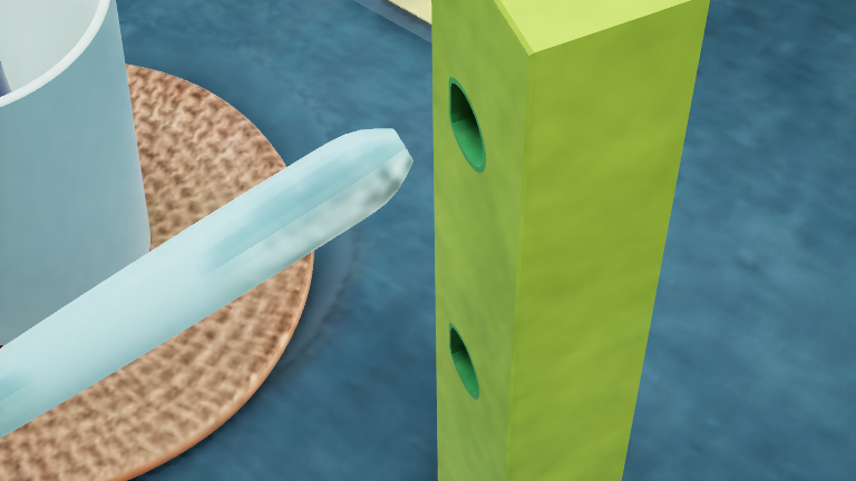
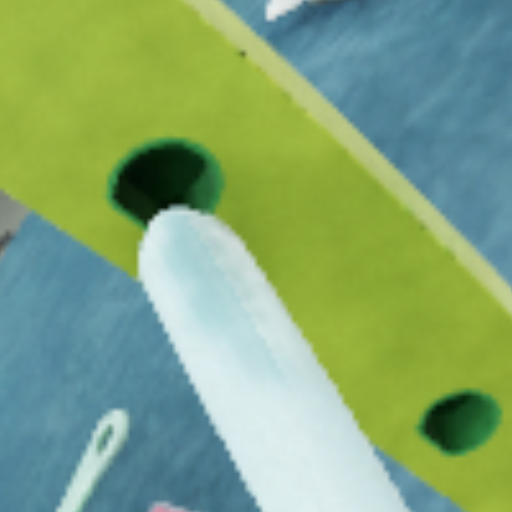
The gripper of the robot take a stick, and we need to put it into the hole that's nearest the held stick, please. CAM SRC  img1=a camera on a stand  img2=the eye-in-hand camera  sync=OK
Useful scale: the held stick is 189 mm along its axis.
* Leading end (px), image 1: [403, 145]
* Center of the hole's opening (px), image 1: [464, 125]
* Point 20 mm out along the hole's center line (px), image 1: [357, 161]
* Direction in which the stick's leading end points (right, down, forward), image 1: [0.85, -0.52, -0.05]
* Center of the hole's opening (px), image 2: [164, 190]
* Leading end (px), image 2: [170, 227]
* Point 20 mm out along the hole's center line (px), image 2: [175, 253]
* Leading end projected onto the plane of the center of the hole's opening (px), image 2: [164, 192]
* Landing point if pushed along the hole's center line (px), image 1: [464, 124]

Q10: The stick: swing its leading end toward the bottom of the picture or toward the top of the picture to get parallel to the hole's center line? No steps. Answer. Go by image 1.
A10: Down

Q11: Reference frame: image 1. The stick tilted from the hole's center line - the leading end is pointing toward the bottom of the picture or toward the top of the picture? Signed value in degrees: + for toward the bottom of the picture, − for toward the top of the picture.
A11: -12.7

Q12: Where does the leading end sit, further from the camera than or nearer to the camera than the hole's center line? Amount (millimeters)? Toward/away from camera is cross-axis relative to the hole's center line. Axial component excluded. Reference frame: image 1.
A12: 0 mm

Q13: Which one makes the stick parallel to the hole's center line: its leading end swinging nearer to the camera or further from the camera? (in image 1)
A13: Further

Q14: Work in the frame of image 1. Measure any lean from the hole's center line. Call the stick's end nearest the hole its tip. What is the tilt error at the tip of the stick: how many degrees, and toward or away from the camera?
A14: 15.4° toward the camera
